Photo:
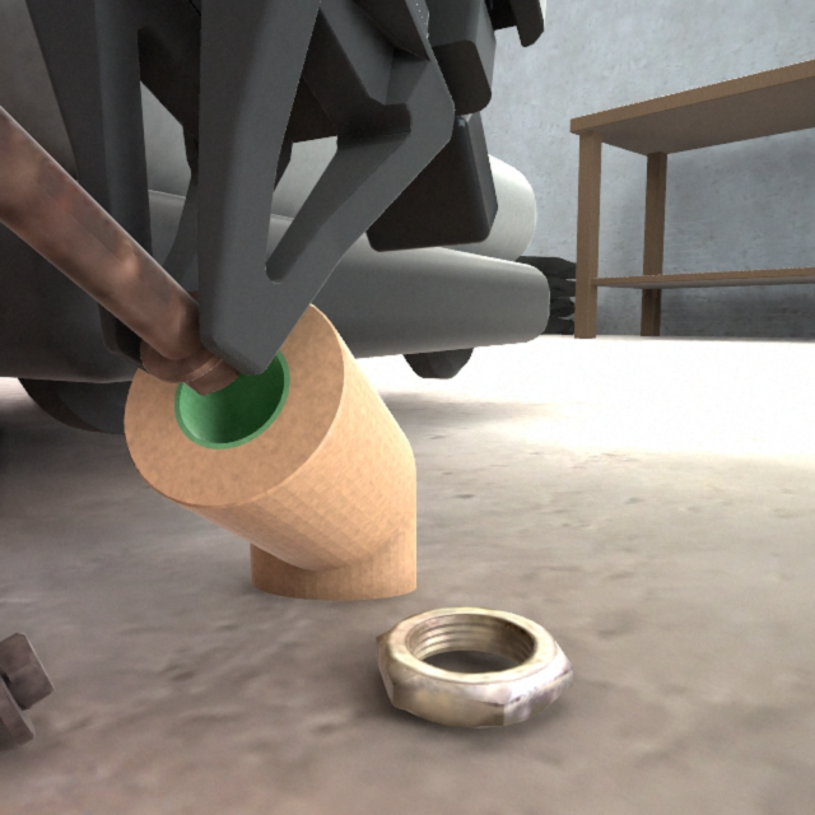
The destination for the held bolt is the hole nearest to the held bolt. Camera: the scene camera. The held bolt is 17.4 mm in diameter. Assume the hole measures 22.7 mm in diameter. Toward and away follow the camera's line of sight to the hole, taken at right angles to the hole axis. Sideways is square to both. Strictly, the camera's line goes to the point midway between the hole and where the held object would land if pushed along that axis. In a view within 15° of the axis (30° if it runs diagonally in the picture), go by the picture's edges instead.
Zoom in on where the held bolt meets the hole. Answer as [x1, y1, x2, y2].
[0, 80, 450, 530]
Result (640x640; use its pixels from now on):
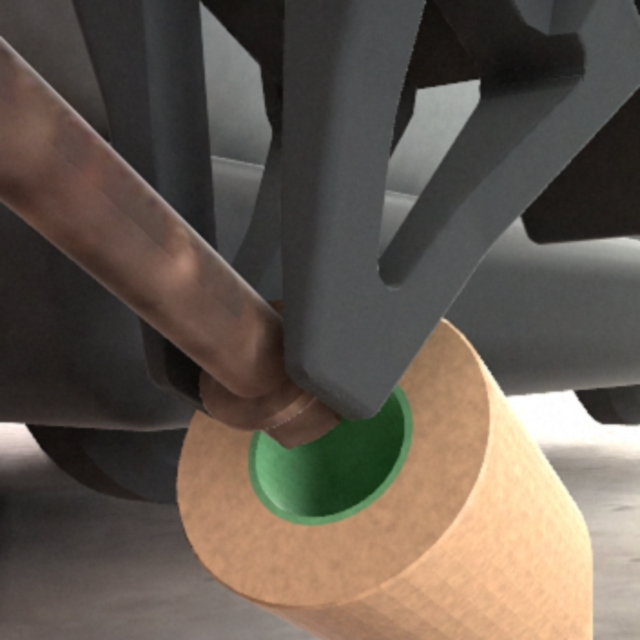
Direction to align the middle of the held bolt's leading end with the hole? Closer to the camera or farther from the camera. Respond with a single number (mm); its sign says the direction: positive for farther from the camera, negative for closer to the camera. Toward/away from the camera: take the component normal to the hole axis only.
4
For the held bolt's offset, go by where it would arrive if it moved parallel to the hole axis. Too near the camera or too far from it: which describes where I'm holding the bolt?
Too near the camera.
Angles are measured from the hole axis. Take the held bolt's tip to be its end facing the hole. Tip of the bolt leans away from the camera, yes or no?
No
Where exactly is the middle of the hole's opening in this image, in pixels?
(329,441)
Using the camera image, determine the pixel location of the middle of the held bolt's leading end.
(307,401)
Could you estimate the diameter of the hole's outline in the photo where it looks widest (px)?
163
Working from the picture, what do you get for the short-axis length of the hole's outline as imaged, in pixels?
129
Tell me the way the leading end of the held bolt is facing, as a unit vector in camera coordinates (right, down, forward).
[0.30, 0.43, 0.85]
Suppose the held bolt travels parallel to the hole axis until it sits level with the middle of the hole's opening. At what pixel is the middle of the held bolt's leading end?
(355,447)
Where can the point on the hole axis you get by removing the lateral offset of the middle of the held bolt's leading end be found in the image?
(278,395)
